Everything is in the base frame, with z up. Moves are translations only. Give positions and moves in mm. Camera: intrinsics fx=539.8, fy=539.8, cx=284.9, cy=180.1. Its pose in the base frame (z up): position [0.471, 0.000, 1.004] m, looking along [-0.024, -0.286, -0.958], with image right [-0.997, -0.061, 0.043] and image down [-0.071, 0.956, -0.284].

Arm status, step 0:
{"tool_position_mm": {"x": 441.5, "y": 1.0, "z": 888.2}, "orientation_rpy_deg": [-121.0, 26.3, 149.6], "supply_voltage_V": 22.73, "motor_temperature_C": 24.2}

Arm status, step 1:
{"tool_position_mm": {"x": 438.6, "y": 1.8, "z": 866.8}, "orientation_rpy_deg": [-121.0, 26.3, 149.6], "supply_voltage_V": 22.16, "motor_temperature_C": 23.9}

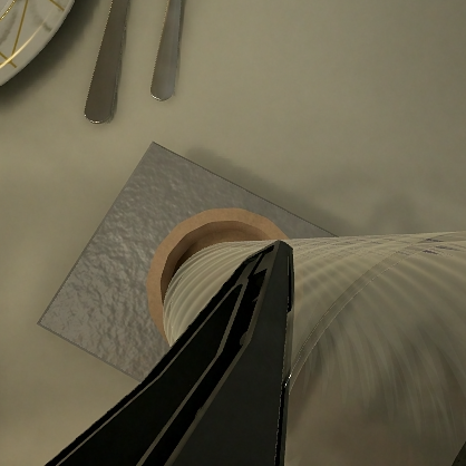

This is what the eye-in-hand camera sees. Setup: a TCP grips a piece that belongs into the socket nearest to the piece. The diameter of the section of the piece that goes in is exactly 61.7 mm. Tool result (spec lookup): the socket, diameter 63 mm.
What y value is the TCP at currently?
1.8 mm

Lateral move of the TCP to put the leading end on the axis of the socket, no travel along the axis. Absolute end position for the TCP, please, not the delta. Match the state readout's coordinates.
{"x": 442.7, "y": -10.8, "z": 866.8}

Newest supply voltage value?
22.16 V

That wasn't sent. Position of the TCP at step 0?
{"x": 441.5, "y": 1.0, "z": 888.2}

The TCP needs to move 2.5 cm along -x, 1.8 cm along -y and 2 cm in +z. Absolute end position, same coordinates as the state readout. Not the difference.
{"x": 413.6, "y": -16.2, "z": 886.8}
